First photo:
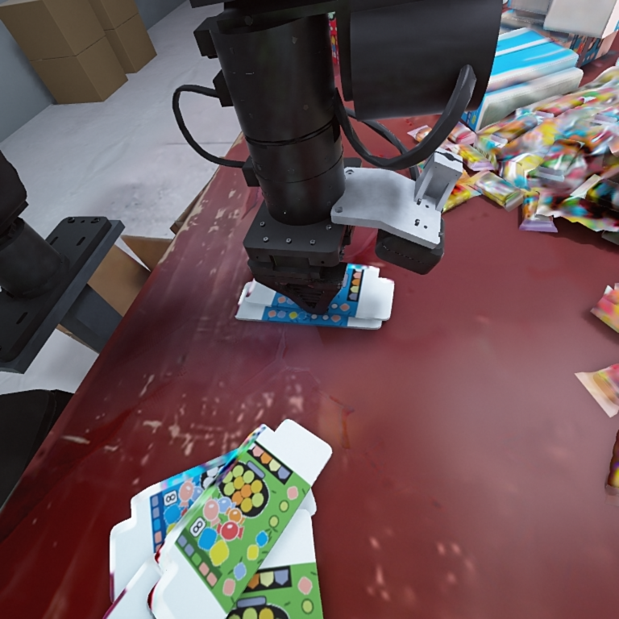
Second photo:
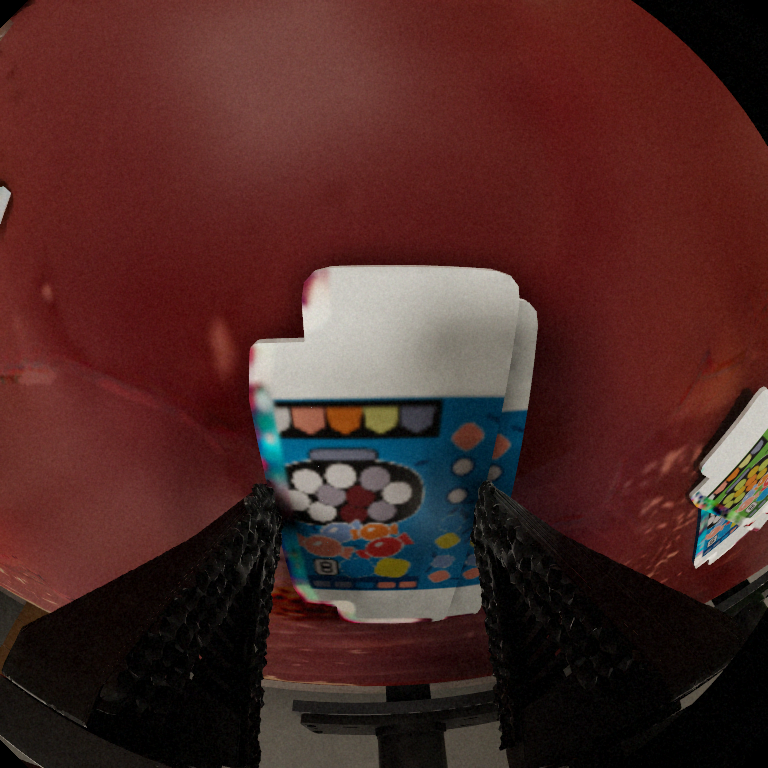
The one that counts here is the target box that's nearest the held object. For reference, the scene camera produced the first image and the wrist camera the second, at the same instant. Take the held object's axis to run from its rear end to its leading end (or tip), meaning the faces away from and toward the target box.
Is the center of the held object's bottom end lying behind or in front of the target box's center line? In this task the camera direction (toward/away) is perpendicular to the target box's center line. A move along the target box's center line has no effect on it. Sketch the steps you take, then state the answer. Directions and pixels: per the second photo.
The second photo: leading end at [375, 511], target box at [414, 526]
The first photo: leading end at [320, 286], target box at [309, 296]
Let g be the gap along the axis, d the offset away from the second photo's camera, and s the offset to the right in the second photo
s ≈ -11.1 mm
In the second photo it looks -5.6 mm out along the axis: 0.75 g + 0.66 d + 0.04 s = -5.6
In the first photo it looks 12.3 mm across the axis (right is positive): -0.94 d - 0.35 s = 12.3
Solving: g = 1.0 mm, d = -9.0 mm
=> In front

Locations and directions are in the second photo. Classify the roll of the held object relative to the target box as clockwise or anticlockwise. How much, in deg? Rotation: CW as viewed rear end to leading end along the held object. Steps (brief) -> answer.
Across its leading end, its midline runs from [275, 508] to [475, 508]
Matched to the target box, that would run from [276, 513] to [476, 503]
So it's rolled about 4° clockwise
=> Clockwise, 4°

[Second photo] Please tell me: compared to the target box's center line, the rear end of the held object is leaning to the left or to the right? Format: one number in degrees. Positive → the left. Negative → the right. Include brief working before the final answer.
Leading end at [375, 511]
10 mm back along its center line: [376, 537]
If it were straight, that would be at [376, 537]
The difference has a component of 0.2 px to the left
At about 3.71 px/mm, that's 0.2 / 3.71 = 0.1 mm
Its rear end leans asin(0.1 / 10) = 1° that way, so its leading end points to the right
=> 1
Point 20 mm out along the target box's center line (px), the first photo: [305, 282]
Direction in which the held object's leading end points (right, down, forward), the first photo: [0.15, 0.58, 0.80]
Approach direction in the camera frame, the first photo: [0.15, 0.57, 0.80]
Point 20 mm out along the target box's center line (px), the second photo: [420, 579]
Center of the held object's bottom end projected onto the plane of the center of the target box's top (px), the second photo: [375, 509]
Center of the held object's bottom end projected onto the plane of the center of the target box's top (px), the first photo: [320, 287]

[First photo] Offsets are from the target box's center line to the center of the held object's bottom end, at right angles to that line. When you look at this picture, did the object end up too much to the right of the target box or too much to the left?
right
